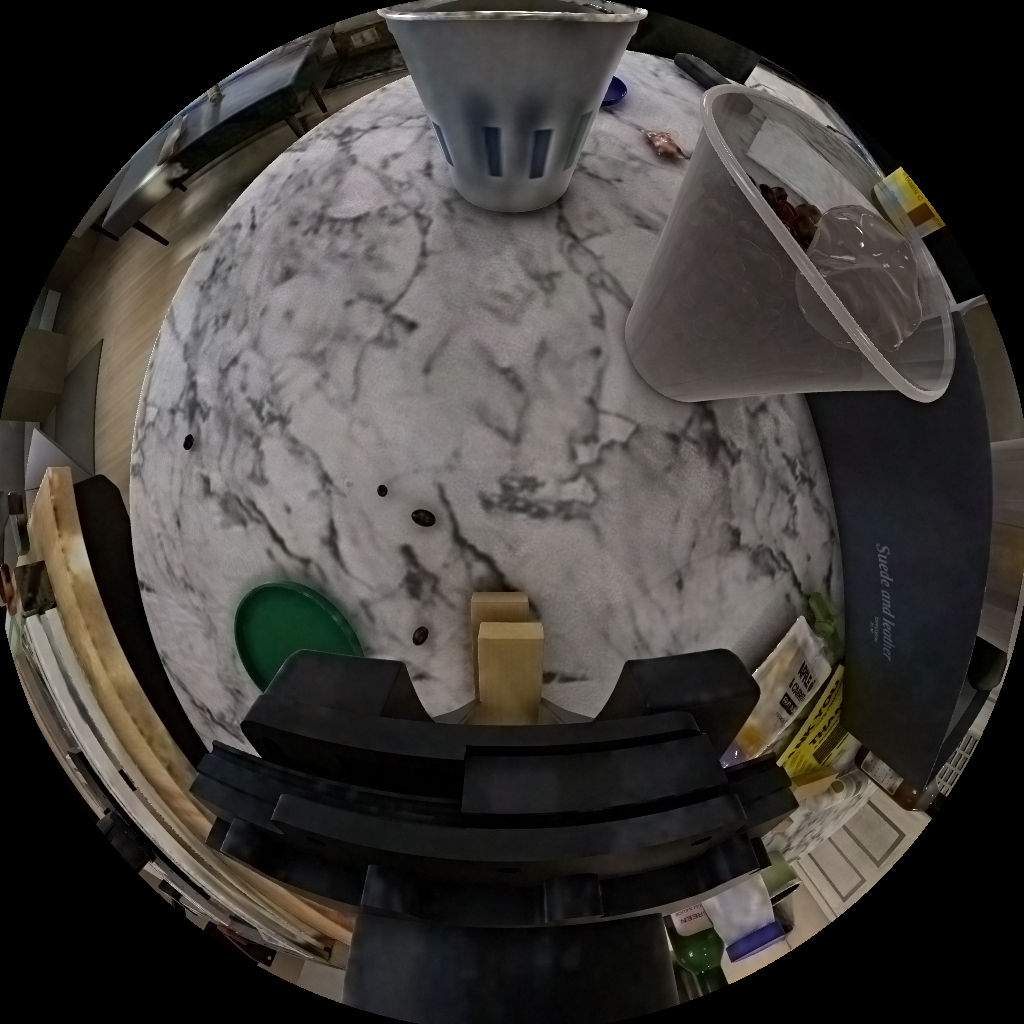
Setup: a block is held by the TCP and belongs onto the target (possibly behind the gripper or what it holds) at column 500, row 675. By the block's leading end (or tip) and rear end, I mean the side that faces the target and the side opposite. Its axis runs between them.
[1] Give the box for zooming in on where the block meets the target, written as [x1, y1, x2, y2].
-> [360, 530, 610, 780]
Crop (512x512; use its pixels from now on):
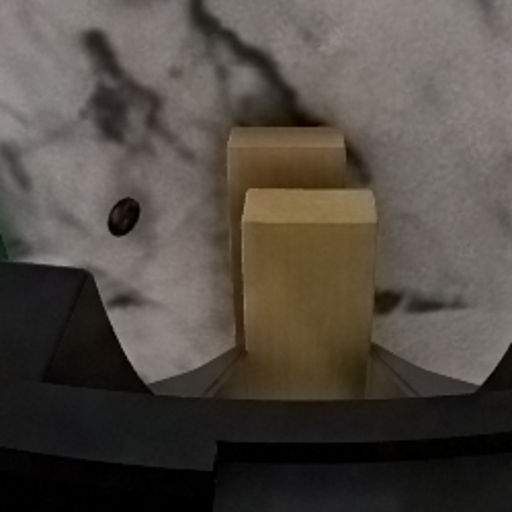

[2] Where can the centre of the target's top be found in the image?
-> x=287, y=298

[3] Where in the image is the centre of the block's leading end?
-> x=307, y=335

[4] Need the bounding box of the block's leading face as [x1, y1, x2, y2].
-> [247, 187, 372, 447]

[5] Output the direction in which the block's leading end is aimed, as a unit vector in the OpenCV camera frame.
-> [0.00, -0.14, 0.99]

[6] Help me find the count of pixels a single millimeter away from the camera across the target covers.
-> 3.7

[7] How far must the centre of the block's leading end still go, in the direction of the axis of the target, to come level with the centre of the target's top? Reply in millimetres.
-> 7 mm

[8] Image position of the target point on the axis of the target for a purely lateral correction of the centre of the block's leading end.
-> x=287, y=315

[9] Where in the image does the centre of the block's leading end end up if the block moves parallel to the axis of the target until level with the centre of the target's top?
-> x=307, y=318

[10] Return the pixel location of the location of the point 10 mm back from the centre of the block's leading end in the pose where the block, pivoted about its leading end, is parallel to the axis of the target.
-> x=308, y=361

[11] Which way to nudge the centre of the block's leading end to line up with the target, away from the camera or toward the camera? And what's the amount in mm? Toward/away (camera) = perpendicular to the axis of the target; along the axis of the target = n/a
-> 6 mm toward

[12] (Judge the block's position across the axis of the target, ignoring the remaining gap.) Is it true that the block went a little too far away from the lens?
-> Yes

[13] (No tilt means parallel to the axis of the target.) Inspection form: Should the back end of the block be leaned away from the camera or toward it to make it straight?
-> The back end should be leaned 3° toward the camera.

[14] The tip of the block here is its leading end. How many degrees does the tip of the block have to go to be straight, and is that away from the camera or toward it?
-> 3°, away from the camera
